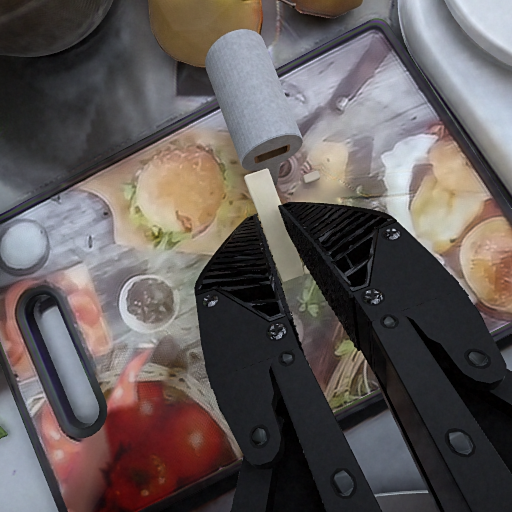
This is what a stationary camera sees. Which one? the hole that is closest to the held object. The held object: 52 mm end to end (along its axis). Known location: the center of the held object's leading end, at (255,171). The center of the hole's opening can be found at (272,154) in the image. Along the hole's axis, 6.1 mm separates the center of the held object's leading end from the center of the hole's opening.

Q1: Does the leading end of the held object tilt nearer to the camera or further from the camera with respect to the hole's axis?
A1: nearer
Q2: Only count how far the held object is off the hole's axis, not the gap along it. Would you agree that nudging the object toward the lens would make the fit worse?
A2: Yes
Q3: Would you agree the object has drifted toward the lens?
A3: Yes
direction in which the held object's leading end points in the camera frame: [-0.34, -0.92, -0.18]
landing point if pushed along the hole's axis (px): (250,159)
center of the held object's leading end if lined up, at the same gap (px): (276,166)
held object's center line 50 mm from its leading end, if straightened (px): (294,277)
